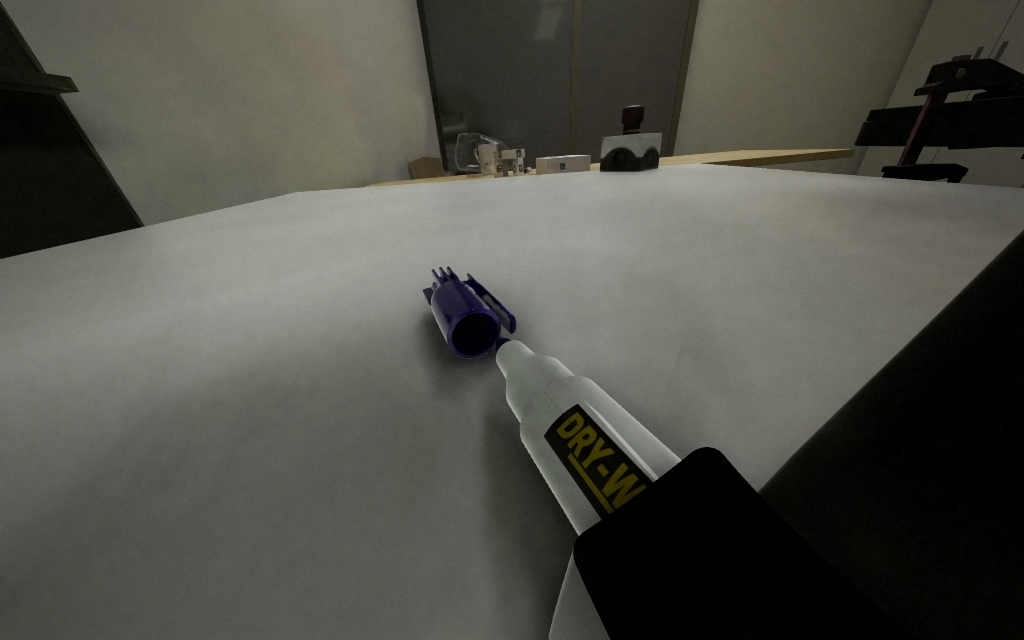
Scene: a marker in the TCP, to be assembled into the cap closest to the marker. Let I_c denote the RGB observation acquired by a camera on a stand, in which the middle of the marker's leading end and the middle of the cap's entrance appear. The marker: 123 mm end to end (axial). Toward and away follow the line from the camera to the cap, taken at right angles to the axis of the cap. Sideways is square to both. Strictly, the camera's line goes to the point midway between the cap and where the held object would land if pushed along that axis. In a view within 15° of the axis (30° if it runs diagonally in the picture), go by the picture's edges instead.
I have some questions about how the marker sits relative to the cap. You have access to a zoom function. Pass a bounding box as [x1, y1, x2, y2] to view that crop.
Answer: [390, 240, 570, 420]
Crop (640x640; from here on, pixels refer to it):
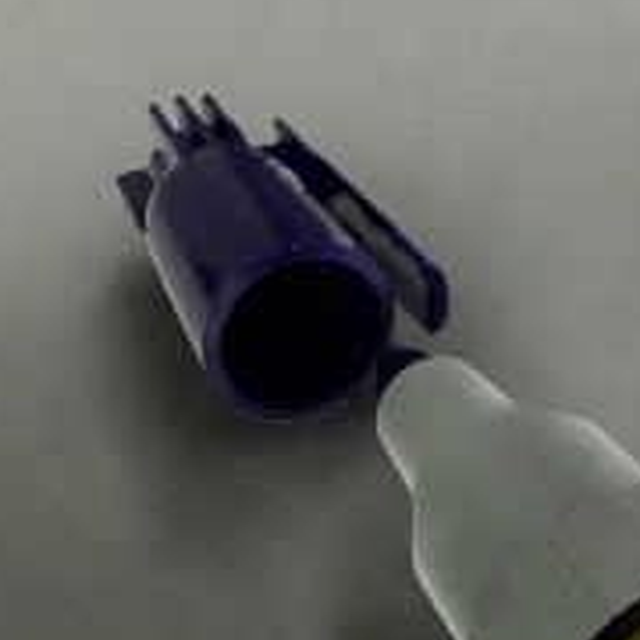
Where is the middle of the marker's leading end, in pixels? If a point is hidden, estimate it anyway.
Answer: (387, 356)
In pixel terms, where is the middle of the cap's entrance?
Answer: (303, 336)
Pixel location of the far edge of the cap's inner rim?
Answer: (344, 390)
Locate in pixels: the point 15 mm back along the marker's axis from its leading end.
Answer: (483, 471)
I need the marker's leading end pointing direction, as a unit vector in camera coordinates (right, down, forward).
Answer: [-0.39, -0.38, 0.84]
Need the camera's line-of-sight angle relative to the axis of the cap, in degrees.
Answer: 34.4
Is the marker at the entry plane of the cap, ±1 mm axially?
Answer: No
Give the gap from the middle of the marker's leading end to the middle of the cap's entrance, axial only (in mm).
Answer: 11.2
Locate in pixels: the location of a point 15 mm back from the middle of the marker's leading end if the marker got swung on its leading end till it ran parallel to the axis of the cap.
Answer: (487, 484)
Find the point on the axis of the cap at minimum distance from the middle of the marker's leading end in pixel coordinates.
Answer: (355, 413)
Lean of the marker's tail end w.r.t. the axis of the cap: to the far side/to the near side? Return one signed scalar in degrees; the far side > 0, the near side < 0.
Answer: -3.7
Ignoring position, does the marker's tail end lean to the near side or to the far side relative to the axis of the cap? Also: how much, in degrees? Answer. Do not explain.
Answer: 3.7° to the near side
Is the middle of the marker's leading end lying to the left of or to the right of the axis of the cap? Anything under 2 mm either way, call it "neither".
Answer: Right
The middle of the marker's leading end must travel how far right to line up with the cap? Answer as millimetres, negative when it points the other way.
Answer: -4.0
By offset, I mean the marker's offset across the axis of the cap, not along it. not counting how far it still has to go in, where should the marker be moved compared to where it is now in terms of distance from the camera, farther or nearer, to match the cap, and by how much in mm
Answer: farther, 2.3 mm
